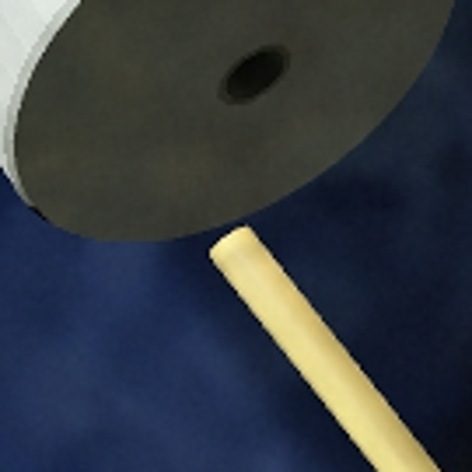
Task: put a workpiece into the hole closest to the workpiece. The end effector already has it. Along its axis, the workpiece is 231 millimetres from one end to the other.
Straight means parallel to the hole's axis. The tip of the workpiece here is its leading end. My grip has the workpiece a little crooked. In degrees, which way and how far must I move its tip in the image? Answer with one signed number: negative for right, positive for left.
-3°

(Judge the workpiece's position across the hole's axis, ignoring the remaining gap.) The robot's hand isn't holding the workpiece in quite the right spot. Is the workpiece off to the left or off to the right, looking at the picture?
It's off to the left.

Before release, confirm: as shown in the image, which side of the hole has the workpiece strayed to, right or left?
Left

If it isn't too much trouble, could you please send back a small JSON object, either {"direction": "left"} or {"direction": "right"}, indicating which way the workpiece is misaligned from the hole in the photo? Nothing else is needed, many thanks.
{"direction": "left"}

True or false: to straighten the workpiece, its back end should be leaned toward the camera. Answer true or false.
true

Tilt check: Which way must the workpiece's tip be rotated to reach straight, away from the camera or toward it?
The tip must be rotated 15° away from the camera.

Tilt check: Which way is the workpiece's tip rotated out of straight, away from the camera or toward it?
The tip is rotated 15° toward the camera.

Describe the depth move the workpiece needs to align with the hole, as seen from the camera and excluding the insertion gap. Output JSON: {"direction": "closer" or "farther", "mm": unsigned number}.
{"direction": "closer", "mm": 4.2}
